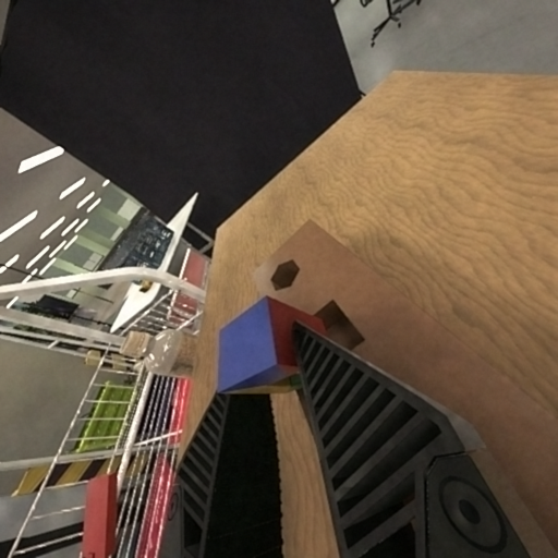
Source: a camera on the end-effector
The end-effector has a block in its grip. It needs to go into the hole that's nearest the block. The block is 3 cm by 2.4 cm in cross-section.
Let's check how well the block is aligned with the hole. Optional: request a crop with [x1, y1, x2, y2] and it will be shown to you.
[200, 240, 400, 440]
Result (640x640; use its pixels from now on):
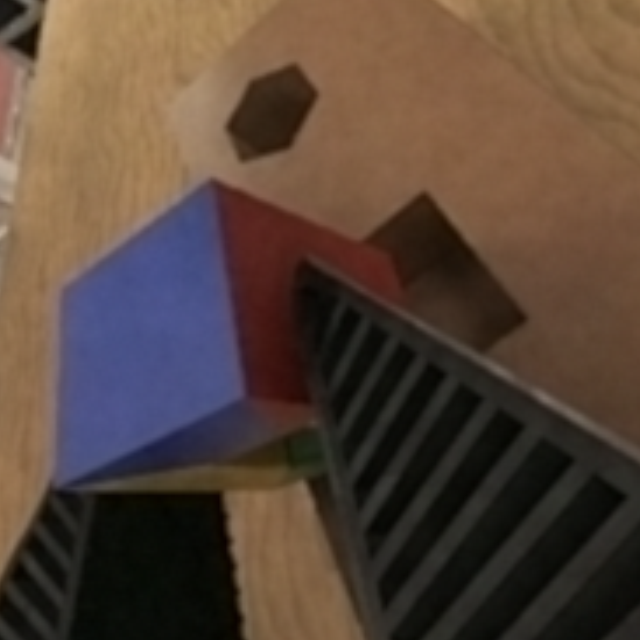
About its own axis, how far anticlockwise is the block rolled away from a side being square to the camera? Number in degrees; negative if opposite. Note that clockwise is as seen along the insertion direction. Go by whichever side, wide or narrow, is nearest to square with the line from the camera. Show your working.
Across its leading end, its midline runs from [313, 295] to [354, 461]
Square to the camera, that would run from [343, 288] to [320, 462]
So it's rolled about 28° anticlockwise
=> 28
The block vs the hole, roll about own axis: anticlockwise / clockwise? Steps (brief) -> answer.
Across its leading end, its midline runs from [313, 295] to [354, 461]
Matched to the hole, that would run from [300, 305] to [371, 452]
So it's rolled about 14° clockwise
=> Clockwise
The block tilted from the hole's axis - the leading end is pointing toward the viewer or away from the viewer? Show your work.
Leading end at [332, 371]
30 mm back along its center line: [174, 339]
If it were straight, that would be at [194, 316]
The difference has a component of 9.8 px away from the viewer
At about 6.0 px/mm, that's 9.8 / 6.0 = 1.6 mm
Its back end leans asin(1.6 / 30) = 3° that way, so its leading end points toward the viewer
=> Toward
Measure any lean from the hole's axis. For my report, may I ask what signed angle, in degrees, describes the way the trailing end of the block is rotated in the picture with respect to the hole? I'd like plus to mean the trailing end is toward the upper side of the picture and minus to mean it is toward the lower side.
-6°
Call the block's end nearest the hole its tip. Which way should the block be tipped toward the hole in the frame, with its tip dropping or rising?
dropping
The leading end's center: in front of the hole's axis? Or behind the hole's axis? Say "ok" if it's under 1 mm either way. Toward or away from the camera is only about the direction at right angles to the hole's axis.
Behind
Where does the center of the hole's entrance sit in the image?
[388, 311]
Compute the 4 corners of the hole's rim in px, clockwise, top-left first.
[281, 304], [425, 188], [530, 319], [346, 451]
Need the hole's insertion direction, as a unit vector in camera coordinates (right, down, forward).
[0.61, 0.47, 0.64]
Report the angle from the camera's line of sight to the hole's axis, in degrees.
31°
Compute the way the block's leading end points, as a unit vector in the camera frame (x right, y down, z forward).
[0.69, 0.38, 0.62]
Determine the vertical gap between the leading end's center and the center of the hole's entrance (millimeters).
4.7 mm
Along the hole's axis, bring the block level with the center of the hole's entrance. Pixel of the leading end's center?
[348, 378]
